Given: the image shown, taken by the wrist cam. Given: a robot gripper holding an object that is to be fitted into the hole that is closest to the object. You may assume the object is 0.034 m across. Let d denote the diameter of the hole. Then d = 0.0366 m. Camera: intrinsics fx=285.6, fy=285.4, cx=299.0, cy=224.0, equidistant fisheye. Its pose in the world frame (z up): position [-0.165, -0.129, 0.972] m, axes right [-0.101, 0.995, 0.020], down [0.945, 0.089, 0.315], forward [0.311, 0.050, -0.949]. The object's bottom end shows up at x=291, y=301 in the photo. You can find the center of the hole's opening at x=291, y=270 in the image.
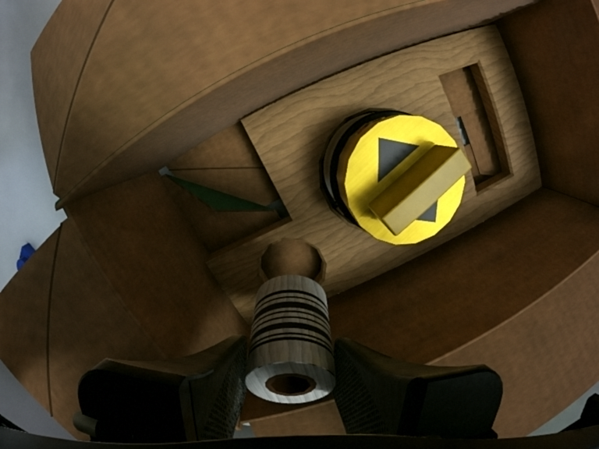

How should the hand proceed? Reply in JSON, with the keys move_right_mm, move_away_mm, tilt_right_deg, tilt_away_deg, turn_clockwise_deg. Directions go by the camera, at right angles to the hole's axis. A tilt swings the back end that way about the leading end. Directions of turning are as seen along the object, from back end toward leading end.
{"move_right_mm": 0.0, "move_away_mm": -2.2, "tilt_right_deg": 0, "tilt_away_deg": -11, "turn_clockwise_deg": 0}
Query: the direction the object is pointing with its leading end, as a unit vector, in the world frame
[-0.20, -0.02, -0.98]
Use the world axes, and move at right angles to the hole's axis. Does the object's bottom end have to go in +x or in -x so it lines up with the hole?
-x
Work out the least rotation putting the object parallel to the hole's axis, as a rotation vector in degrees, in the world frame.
[1, -11, 0]
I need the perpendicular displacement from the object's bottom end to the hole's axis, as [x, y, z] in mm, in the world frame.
[-2.2, -0.2, 0.0]
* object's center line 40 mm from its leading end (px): x=290, y=372
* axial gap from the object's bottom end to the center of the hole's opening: 28 mm
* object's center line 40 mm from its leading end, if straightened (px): x=290, y=360
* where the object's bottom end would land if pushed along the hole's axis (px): x=291, y=273
